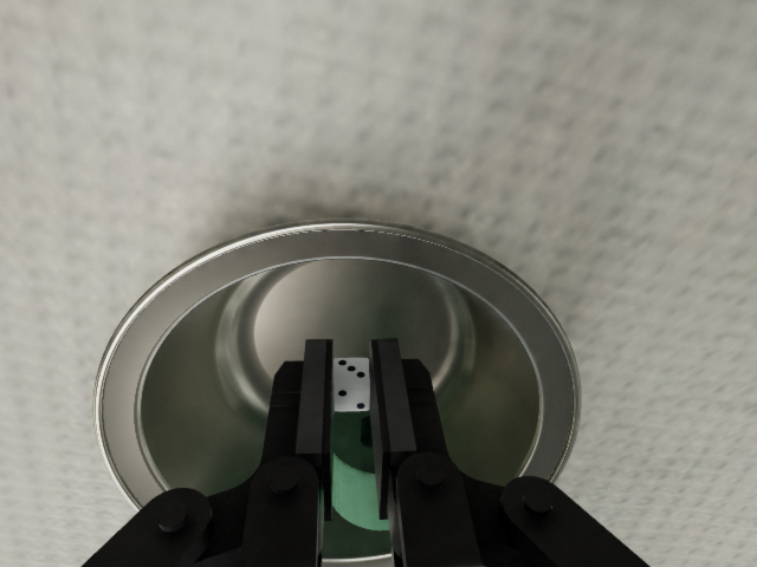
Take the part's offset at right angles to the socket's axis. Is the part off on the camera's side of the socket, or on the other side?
the camera's side

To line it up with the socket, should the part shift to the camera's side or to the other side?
the other side

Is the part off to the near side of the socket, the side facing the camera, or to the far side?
near

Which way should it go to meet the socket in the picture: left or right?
Right

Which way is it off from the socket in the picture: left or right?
Left

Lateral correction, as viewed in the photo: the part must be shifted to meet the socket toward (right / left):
Right

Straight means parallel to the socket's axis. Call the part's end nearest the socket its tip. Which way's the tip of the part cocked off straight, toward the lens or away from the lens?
Away
